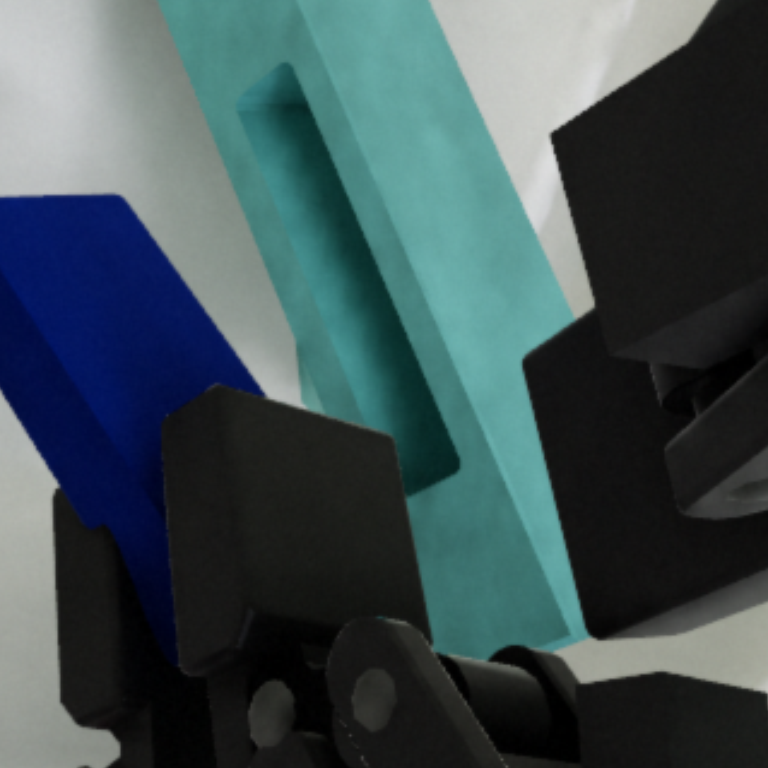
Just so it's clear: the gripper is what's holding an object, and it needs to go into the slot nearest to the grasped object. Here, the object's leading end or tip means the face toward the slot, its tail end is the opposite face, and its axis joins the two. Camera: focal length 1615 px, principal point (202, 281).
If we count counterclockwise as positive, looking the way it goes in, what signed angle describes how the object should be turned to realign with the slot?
-17°

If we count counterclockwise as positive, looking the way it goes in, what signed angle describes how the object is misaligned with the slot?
17°

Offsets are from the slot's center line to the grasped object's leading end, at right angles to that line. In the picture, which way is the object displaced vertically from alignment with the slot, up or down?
Down

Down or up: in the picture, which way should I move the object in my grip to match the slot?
up

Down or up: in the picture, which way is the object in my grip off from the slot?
down

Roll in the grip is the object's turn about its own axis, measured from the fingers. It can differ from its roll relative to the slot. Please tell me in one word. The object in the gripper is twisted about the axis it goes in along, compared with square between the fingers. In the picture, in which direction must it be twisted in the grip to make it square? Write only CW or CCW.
CW

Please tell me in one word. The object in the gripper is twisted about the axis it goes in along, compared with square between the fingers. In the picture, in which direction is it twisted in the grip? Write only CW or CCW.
CCW

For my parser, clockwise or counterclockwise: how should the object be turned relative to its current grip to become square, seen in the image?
clockwise
